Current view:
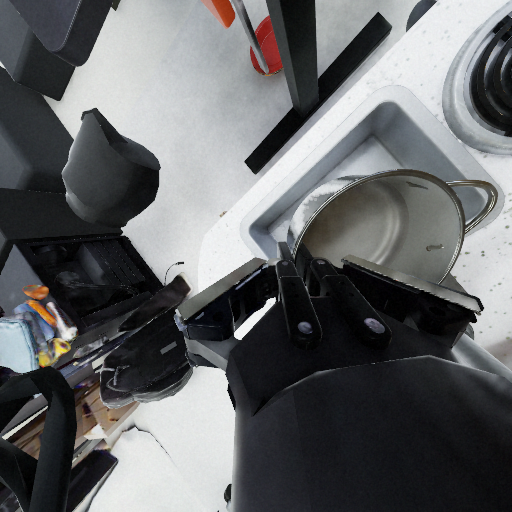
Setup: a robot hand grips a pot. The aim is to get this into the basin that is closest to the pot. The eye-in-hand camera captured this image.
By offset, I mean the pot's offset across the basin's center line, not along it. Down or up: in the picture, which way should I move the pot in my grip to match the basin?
up
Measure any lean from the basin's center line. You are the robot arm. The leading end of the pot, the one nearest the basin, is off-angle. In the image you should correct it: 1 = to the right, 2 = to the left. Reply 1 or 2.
1
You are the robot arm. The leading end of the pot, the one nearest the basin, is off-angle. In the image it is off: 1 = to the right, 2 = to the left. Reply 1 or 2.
2
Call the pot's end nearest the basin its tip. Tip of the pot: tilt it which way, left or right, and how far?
20.4° to the right
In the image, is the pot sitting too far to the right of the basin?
No
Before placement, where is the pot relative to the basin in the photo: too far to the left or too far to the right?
It's too far to the left.
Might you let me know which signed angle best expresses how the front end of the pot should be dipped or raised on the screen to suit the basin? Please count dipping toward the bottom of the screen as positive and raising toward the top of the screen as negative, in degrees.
+15.8°
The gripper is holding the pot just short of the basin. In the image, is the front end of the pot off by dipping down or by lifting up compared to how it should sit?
up
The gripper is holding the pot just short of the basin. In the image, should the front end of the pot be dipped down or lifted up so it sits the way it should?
down
